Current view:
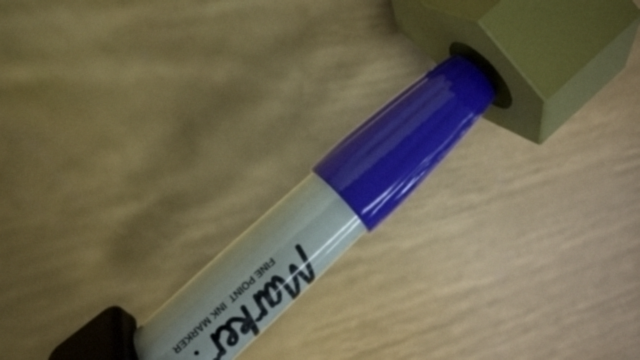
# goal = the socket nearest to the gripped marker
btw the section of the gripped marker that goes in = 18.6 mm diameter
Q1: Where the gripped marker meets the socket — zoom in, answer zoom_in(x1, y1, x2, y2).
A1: zoom_in(220, 0, 540, 320)
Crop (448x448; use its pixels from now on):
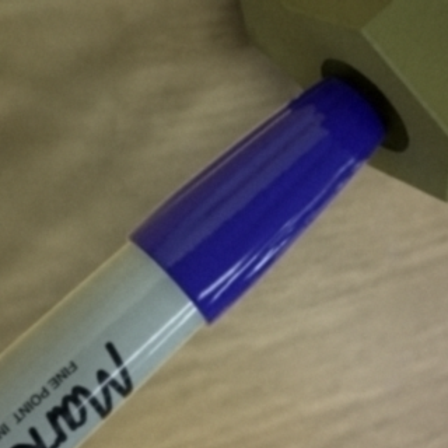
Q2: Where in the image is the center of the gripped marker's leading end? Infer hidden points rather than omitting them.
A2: [352, 110]
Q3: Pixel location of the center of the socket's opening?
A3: [363, 106]
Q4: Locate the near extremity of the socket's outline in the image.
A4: [381, 90]
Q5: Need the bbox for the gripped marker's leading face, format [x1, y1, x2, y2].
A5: [320, 75, 385, 144]
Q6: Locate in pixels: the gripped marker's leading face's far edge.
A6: [340, 121]
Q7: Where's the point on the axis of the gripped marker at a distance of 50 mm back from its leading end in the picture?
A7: [142, 304]
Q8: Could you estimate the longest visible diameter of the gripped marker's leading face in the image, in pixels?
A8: 89 px
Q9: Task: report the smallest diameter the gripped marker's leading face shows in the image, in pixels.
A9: 33 px
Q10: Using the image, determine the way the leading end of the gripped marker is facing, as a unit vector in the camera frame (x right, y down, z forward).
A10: [0.73, -0.67, 0.10]
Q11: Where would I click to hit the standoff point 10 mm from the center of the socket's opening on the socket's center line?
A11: [321, 144]
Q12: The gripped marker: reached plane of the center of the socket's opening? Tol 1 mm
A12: Yes
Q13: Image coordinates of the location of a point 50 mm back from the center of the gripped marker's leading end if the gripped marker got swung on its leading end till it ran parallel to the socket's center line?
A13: [139, 301]
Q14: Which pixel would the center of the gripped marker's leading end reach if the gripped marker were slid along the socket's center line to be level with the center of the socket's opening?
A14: [355, 107]
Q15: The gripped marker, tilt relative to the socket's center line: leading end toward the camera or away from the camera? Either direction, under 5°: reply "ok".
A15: ok
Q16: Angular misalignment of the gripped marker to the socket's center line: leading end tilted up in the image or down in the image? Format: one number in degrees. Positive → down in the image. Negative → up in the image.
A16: -1
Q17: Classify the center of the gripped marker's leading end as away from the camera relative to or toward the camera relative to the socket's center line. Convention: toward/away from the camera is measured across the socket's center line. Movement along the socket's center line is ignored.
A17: Away
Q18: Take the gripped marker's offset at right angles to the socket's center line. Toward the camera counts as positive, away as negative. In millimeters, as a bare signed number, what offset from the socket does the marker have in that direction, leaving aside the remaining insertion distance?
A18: -3.3
